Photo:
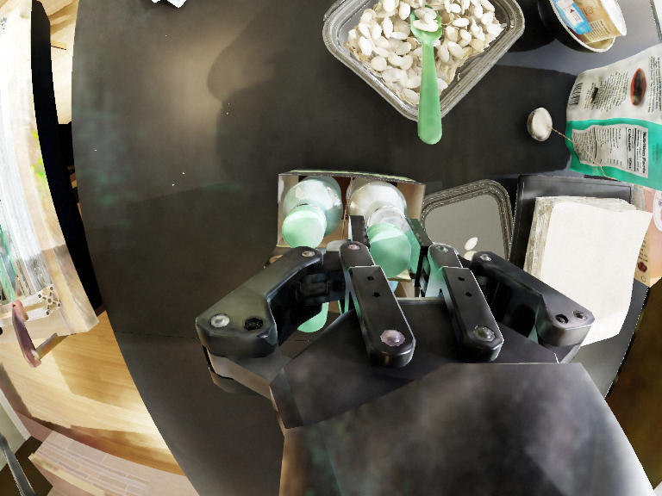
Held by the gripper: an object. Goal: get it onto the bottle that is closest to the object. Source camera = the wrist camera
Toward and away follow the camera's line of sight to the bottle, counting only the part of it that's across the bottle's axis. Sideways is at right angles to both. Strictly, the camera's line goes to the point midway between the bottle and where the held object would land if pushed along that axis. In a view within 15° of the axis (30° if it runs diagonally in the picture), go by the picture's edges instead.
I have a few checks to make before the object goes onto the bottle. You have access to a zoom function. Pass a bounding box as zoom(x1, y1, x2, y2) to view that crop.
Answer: zoom(340, 180, 440, 280)
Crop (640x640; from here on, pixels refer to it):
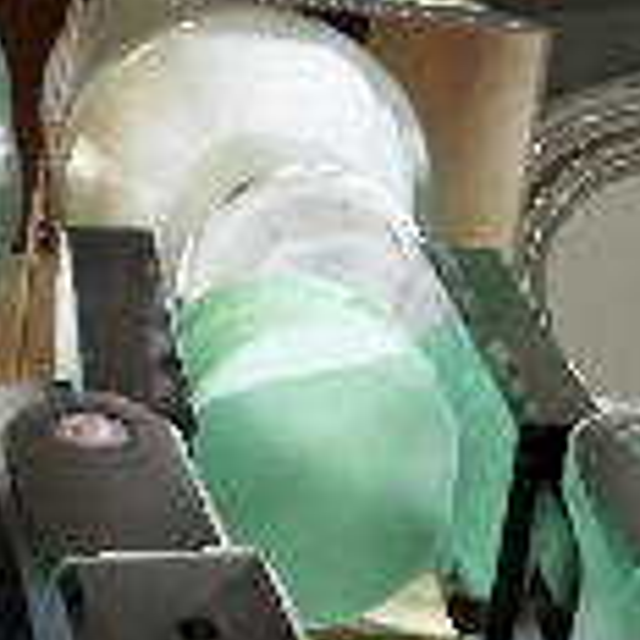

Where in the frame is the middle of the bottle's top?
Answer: (334, 337)

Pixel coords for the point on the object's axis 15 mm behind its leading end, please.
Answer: (303, 465)

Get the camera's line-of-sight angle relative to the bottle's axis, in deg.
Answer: 18°

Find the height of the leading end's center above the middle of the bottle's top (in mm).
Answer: 16 mm

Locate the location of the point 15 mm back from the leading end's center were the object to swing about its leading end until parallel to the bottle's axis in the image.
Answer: (298, 470)

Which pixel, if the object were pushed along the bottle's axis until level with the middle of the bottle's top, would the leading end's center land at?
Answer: (250, 364)

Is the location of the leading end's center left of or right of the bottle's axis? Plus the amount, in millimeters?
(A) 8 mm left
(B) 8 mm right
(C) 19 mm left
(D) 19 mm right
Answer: A

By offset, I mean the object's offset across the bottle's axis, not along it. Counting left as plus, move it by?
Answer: -8 mm

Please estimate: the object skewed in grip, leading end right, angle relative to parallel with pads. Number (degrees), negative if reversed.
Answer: 0
